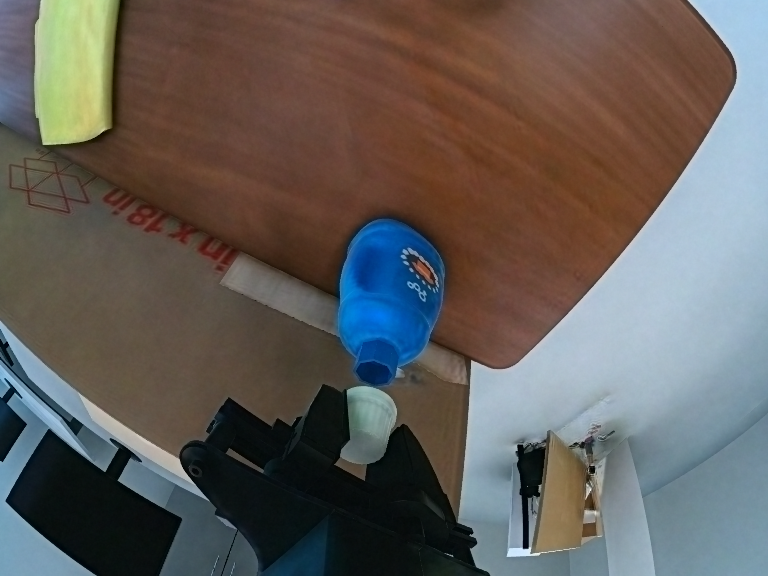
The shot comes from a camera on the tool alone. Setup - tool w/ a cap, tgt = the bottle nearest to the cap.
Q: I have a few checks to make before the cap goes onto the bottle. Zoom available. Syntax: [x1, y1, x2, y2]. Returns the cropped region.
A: [250, 300, 420, 470]
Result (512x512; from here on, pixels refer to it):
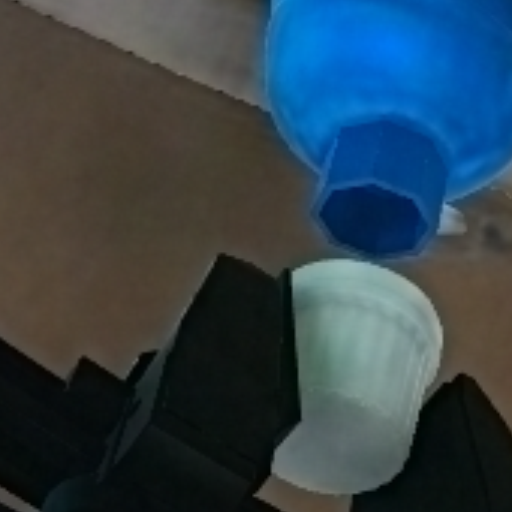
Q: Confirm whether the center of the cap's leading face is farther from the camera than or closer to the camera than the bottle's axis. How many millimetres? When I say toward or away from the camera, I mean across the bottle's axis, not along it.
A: Closer, 1.9 mm
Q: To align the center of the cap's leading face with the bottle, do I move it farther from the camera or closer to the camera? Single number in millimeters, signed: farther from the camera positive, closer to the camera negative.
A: +1.9
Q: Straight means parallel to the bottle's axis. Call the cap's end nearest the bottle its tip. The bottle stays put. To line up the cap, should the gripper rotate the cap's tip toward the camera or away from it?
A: Rotate the tip 15° toward the camera.
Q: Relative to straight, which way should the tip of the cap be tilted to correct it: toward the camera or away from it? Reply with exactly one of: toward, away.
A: toward
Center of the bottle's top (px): [373, 221]
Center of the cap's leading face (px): [352, 326]
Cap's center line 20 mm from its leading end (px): [331, 426]
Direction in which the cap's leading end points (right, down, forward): [0.09, -0.36, 0.93]
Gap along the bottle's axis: 21.8 mm
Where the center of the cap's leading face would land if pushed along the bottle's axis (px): [377, 214]
